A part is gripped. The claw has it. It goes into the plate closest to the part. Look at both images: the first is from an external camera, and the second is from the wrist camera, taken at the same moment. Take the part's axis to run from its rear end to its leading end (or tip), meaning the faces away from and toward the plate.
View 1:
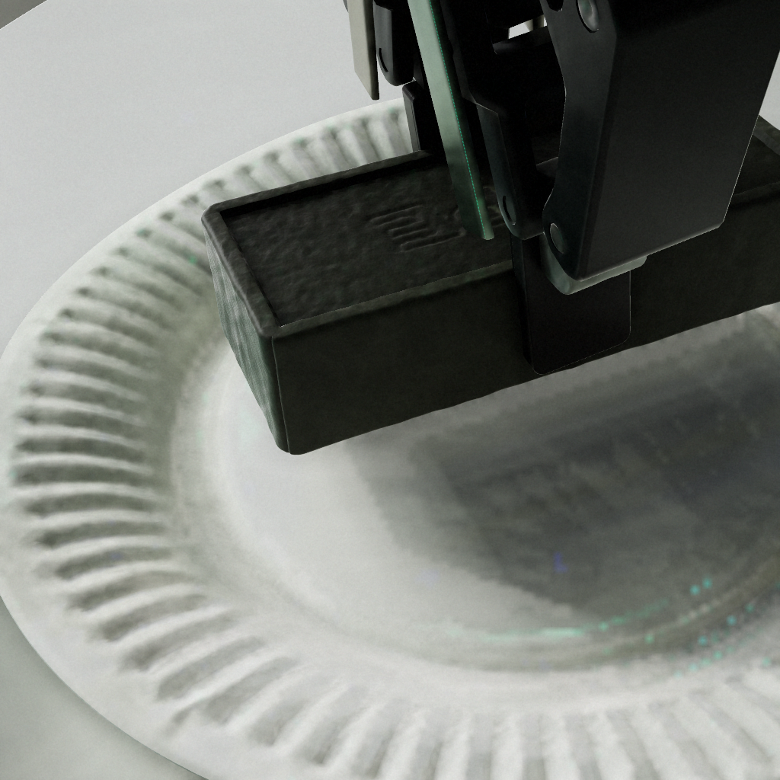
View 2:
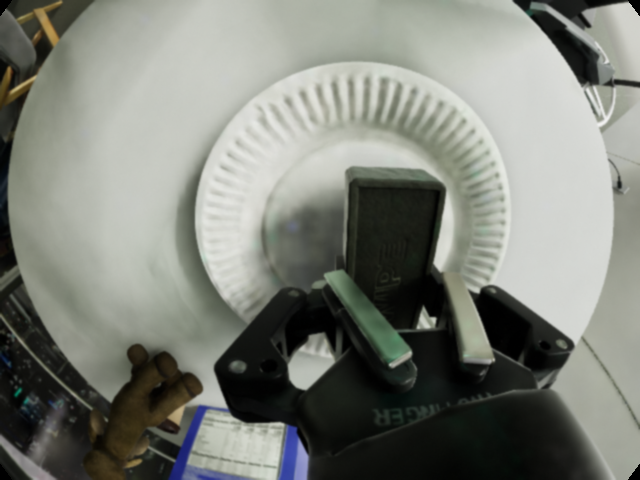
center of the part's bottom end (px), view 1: (512, 307)
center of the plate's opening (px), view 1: (494, 355)
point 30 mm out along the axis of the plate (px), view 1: (496, 247)
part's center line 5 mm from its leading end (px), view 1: (513, 289)
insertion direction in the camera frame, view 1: [0.05, 0.73, 0.69]
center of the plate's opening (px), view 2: (368, 246)
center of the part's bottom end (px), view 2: (379, 261)
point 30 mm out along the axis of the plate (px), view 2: (375, 271)
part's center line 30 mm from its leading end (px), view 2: (387, 289)
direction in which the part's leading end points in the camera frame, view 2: [0.04, -0.45, 0.89]
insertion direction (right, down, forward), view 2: [0.04, -0.45, 0.89]
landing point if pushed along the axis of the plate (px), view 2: (378, 257)
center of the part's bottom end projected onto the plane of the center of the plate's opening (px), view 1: (512, 327)
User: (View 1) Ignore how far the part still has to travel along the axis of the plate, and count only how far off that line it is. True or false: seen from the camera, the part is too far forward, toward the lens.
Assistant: False
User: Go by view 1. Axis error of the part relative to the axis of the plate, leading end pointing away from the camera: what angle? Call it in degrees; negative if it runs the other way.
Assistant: 0
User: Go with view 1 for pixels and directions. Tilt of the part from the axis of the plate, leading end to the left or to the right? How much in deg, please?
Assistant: 0°
